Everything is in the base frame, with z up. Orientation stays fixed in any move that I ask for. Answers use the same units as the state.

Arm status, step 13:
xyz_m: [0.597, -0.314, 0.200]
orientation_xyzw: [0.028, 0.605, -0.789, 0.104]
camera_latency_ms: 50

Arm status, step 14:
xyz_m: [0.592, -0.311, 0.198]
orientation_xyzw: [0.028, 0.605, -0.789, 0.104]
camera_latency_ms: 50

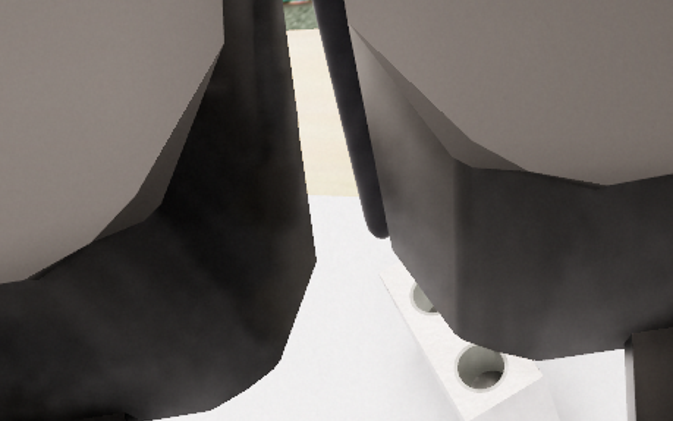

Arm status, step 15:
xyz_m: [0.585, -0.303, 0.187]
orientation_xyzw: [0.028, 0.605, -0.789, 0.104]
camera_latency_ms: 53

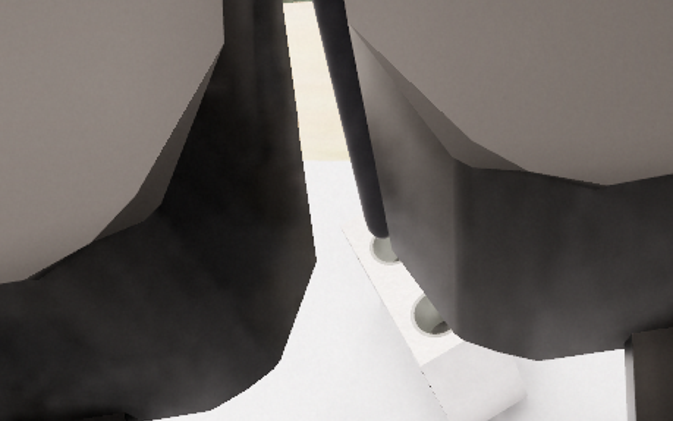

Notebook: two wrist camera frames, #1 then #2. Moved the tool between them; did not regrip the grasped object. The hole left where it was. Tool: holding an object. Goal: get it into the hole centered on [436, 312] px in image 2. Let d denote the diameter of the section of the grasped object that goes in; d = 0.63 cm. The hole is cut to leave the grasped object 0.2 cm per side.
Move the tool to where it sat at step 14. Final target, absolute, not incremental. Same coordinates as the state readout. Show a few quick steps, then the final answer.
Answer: Now at [0.585, -0.303, 0.187]
Move by [0.007, -0.008, 0.011]
x: 0.585 + 0.007 = 0.592
y: -0.303 - 0.008 = -0.311
z: 0.187 + 0.011 = 0.198
Final answer: [0.592, -0.311, 0.198]

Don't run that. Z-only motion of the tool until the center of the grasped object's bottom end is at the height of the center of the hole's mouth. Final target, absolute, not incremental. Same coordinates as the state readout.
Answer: [0.585, -0.303, 0.160]

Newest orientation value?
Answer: [0.028, 0.605, -0.789, 0.104]

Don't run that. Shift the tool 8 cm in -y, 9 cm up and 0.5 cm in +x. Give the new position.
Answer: [0.590, -0.383, 0.277]
